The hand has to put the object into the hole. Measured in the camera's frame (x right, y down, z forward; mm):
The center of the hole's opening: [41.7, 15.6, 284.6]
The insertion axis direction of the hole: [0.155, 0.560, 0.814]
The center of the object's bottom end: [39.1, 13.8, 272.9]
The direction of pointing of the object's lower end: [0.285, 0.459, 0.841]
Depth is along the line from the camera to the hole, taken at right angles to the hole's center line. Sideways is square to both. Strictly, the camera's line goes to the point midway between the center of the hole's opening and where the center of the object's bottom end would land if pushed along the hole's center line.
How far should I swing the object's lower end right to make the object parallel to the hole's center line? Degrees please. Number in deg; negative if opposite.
-8

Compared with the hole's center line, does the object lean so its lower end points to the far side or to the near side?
Far side

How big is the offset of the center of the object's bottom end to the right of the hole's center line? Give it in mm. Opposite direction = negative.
-1

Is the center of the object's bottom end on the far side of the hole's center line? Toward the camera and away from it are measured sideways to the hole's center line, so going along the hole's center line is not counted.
No
